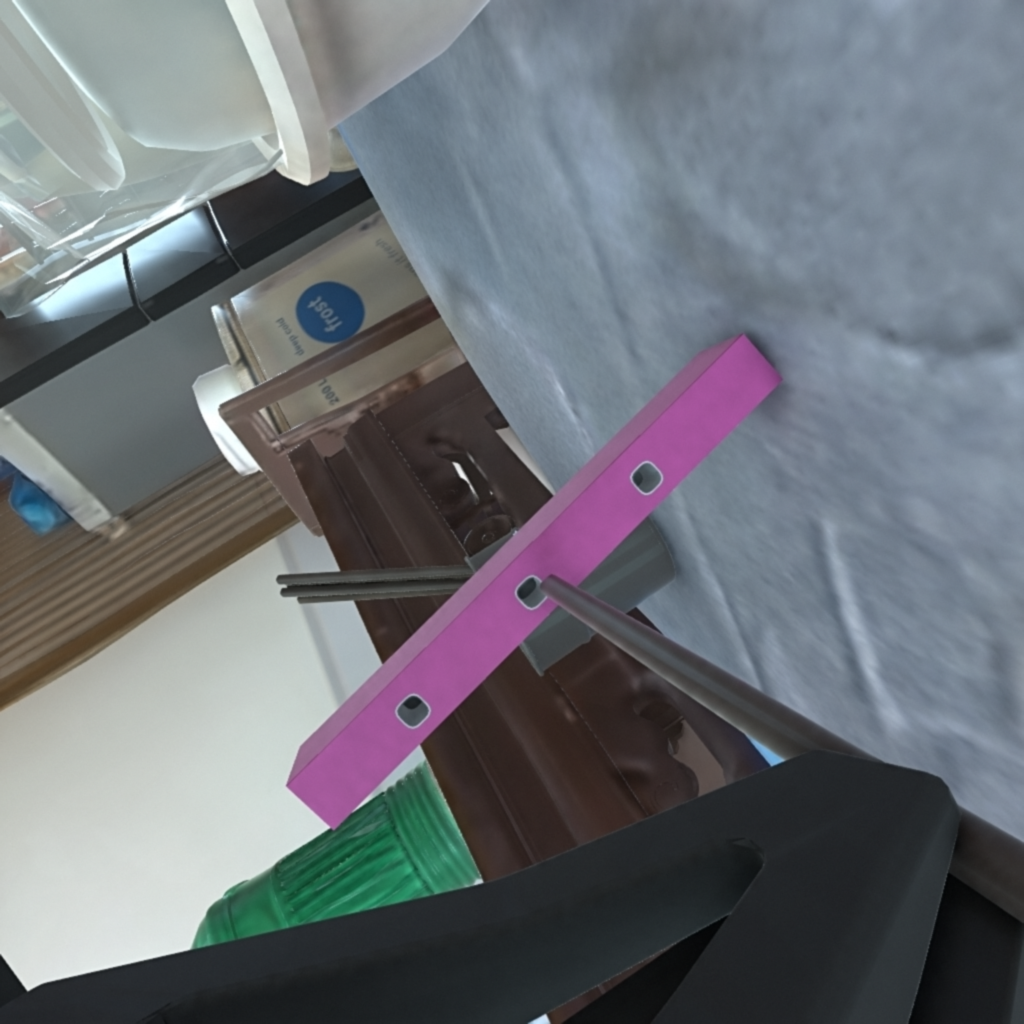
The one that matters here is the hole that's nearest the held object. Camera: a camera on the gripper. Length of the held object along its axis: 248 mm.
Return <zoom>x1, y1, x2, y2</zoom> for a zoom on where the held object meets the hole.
<zoom>500, 530, 600, 630</zoom>
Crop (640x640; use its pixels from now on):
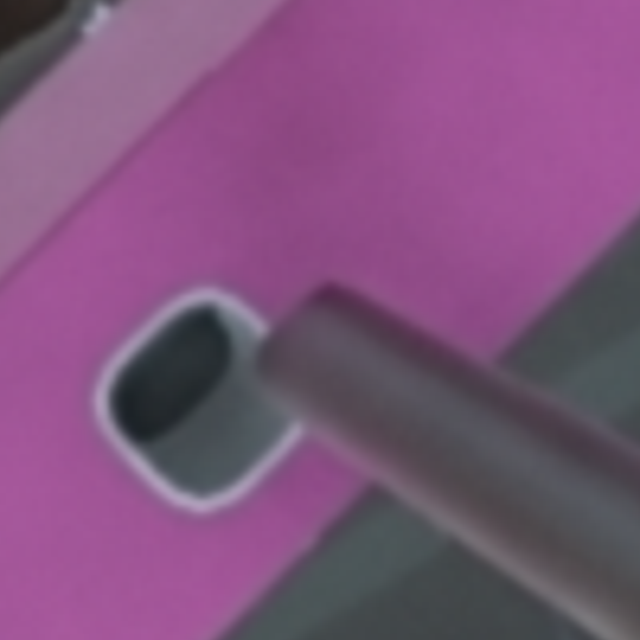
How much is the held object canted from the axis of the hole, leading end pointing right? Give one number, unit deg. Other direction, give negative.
-1
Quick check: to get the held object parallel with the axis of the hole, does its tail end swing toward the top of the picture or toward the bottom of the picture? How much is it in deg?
0 degrees
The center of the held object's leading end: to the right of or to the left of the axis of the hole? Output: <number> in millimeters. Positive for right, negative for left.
3.7
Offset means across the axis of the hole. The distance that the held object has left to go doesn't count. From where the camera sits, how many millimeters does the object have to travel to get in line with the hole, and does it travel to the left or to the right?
3.7 mm, to the left
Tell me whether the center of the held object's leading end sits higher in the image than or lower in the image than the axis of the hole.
Higher
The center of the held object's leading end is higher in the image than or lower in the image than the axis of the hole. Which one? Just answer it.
Higher
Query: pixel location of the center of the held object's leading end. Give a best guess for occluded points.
[326, 358]
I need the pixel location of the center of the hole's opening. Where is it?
[204, 400]
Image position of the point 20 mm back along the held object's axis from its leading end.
[442, 430]
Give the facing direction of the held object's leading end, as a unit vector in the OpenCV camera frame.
[-0.17, -0.04, 0.98]
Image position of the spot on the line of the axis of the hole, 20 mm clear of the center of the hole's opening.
[293, 470]
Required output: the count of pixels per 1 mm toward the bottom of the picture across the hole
23.0
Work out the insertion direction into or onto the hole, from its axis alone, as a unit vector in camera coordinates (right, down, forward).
[-0.15, -0.04, 0.99]
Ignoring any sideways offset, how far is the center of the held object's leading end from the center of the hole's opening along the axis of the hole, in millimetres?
Unclear when looking along the axis: about 0 to 13 mm. A side view would settle it.
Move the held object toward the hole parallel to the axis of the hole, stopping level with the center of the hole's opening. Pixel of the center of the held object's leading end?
[289, 334]
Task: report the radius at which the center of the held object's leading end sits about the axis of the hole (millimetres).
4.7
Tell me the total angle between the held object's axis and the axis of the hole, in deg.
1
